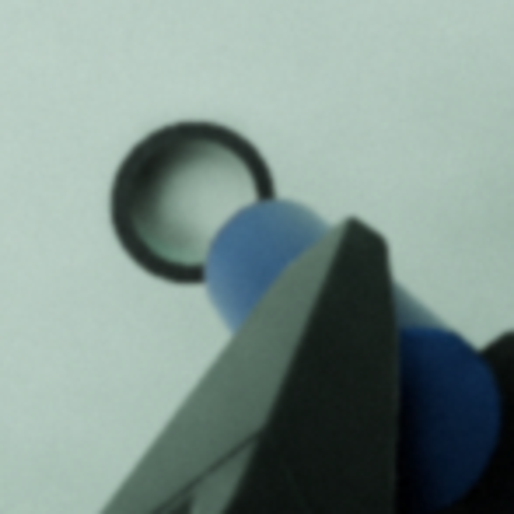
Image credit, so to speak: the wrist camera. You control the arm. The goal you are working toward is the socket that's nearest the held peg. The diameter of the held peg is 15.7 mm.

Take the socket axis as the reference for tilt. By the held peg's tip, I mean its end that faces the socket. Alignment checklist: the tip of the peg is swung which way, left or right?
left
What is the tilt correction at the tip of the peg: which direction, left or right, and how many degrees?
Right, 10°
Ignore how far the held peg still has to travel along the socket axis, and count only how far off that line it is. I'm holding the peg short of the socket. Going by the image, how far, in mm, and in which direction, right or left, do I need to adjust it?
8.5 mm, left
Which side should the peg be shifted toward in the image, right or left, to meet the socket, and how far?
Left, 8.5 mm
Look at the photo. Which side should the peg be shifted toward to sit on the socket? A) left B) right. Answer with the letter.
A
